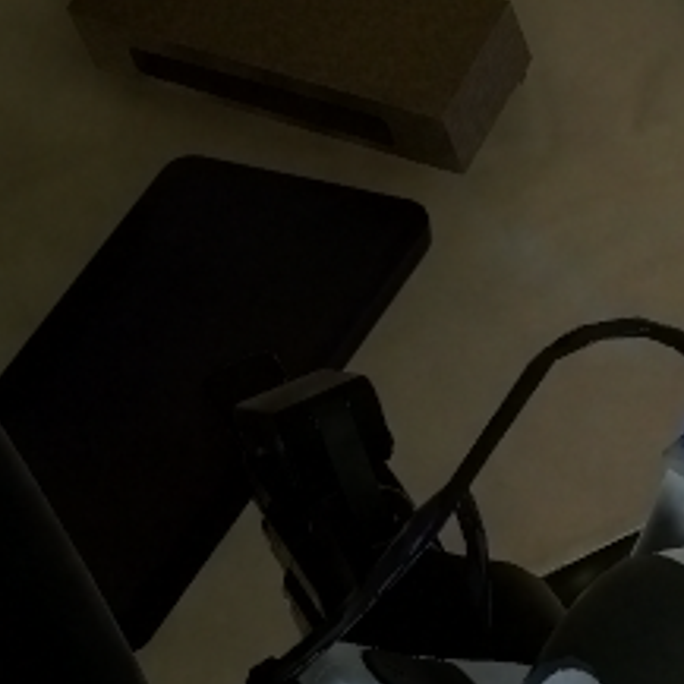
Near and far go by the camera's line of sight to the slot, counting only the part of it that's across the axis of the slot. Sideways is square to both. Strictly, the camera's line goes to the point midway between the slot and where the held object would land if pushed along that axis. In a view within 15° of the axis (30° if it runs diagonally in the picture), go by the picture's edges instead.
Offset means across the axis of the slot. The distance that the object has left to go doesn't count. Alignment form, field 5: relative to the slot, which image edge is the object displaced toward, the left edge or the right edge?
Right edge
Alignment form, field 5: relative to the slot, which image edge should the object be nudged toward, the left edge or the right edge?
Left edge
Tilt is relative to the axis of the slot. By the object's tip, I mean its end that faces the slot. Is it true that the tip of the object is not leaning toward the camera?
Yes
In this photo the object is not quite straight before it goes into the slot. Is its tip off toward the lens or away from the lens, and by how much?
Away from the lens, 15.2°
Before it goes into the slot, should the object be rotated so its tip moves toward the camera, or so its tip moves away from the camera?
It should be rotated so its tip moves toward the camera.
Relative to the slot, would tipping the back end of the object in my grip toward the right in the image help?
Yes
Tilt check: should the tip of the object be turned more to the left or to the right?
left
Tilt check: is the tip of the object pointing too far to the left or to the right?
right
